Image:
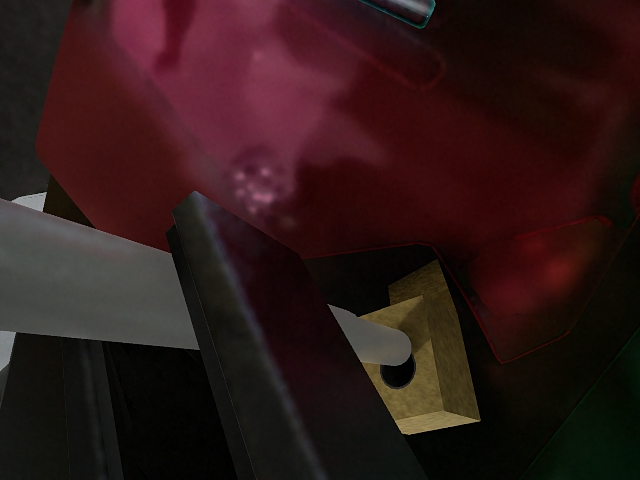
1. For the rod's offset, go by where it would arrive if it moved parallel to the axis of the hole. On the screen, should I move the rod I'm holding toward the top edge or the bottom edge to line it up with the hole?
bottom

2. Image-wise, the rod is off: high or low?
High

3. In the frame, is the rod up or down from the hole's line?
It's up from the line in the frame.

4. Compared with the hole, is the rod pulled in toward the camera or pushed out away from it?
Pushed out

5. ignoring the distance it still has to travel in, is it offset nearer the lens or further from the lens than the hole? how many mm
further from the lens, 1.9 mm

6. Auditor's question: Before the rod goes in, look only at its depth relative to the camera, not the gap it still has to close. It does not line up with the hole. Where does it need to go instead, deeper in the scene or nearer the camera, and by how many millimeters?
Nearer the camera, 1.9 mm

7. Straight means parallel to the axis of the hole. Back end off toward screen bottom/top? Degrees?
Toward screen bottom, 4°

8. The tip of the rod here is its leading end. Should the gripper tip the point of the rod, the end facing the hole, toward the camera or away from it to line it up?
Toward the camera

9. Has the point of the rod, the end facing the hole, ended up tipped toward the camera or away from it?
Away from it
